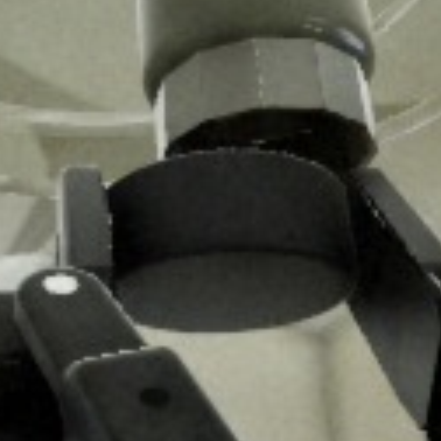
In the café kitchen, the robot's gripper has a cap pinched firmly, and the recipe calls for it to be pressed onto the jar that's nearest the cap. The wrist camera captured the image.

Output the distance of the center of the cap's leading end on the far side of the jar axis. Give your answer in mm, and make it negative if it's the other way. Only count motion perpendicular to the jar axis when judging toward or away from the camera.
+1.8

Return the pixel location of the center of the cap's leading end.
(216, 203)

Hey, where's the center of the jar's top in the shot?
(266, 161)

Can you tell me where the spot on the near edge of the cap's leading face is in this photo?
(207, 146)

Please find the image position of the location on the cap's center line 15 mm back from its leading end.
(224, 285)

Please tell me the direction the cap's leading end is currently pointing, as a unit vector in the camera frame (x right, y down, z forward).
[0.01, -0.88, 0.48]

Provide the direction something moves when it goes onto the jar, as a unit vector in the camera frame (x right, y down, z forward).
[0.02, -0.87, 0.49]

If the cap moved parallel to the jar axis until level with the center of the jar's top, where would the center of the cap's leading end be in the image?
(214, 170)

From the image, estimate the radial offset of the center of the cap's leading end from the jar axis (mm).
9.3 mm
